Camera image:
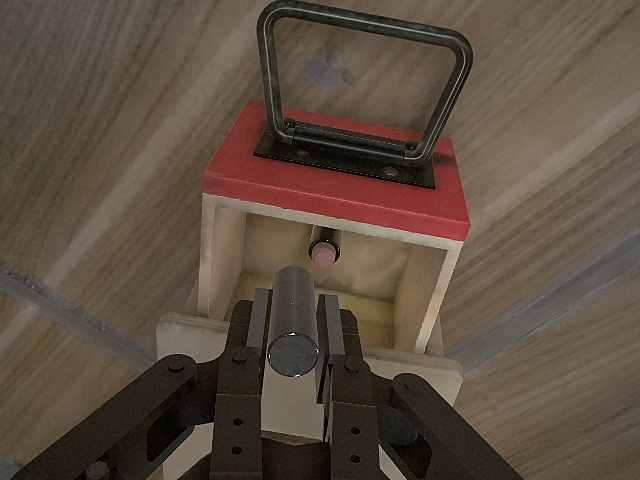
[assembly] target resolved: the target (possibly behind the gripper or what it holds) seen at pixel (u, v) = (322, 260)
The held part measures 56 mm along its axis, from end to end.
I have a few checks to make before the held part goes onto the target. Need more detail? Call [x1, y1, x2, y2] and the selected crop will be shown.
[220, 180, 380, 340]
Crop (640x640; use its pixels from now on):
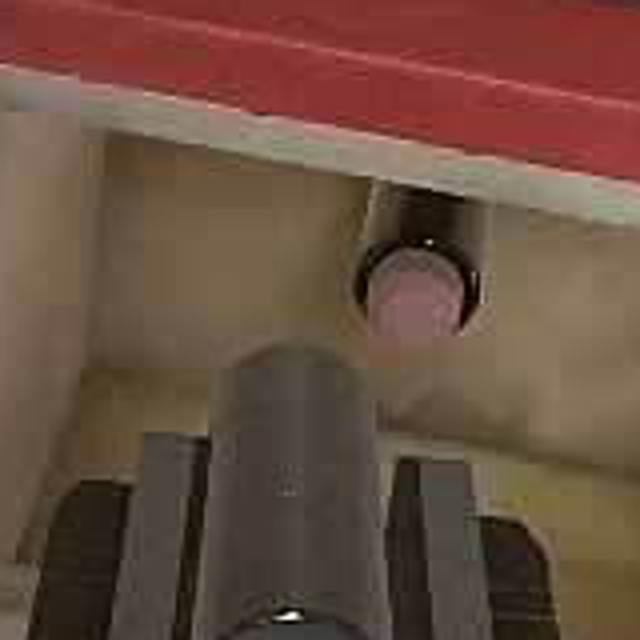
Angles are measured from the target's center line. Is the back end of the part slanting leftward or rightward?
It slants rightward.
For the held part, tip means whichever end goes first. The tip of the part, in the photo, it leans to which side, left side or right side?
left
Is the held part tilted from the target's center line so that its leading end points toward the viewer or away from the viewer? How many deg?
Away, 14 degrees
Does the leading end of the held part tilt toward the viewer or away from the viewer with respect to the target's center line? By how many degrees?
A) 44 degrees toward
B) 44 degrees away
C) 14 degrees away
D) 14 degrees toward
C
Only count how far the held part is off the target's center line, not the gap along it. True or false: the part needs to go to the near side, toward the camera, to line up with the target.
False
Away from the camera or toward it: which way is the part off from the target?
toward
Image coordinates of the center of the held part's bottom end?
(291, 419)
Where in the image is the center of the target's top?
(410, 323)
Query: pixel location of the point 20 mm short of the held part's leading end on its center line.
(291, 505)
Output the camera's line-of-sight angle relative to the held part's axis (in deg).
26 degrees
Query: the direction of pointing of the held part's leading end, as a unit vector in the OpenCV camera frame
[-0.05, -0.36, 0.93]
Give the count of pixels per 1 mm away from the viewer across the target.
6.6
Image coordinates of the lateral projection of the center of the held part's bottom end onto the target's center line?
(386, 472)
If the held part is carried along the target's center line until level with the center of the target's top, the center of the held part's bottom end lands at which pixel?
(323, 273)
